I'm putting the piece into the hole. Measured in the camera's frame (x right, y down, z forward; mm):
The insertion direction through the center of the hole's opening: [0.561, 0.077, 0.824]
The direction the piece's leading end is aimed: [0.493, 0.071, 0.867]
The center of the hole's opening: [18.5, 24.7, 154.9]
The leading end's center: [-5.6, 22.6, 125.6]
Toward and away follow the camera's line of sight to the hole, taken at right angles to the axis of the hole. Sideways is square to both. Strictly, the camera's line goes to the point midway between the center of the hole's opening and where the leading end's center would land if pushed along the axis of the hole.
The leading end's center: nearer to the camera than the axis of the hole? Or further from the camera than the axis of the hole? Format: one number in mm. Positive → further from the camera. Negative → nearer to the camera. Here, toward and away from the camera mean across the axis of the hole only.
3.5

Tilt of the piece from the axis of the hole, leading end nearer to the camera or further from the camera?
further

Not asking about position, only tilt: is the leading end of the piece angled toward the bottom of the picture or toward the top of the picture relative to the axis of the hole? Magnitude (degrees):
1 degree up

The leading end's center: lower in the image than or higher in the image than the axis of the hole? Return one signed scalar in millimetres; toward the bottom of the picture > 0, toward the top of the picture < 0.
0.2
